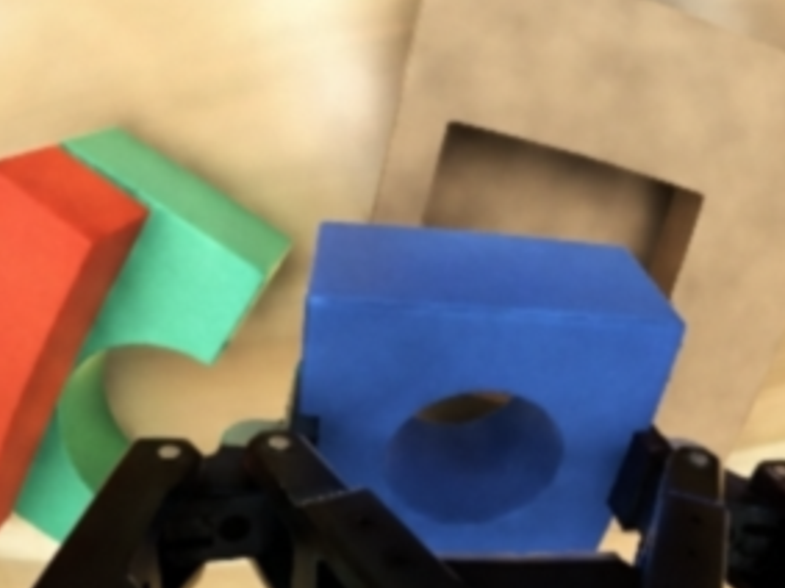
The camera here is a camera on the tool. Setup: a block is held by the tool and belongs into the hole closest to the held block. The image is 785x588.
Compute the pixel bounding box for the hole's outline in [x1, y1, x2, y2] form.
[380, 118, 706, 428]
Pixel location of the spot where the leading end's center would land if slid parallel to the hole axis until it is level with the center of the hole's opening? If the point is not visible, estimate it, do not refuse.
x=454, y=332
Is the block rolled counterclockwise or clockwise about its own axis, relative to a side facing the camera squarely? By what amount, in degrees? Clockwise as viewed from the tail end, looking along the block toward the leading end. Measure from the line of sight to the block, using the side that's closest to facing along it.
Clockwise, 18 deg
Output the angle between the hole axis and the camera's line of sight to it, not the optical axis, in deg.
21 deg
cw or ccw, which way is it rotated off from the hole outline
ccw
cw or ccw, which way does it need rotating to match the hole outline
cw
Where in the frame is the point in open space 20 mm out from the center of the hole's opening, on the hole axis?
x=555, y=312
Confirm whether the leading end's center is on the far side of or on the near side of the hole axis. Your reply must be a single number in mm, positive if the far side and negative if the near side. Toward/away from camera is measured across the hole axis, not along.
+6.9
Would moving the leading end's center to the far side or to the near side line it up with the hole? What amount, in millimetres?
Near side, 6.9 mm
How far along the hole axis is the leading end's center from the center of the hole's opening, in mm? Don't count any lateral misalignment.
22.5 mm
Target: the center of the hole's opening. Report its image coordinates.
x=543, y=286
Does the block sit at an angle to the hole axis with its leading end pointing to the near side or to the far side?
Near side
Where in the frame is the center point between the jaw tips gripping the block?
x=455, y=392
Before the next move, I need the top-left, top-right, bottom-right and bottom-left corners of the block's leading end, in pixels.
x=317, y=218, x=628, y=243, x=558, y=476, x=304, y=465
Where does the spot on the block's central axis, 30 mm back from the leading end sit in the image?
x=471, y=441
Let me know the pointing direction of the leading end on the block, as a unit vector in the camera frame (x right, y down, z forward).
[0.02, -0.45, 0.89]
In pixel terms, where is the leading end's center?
x=456, y=366
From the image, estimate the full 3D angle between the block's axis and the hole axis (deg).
10 deg
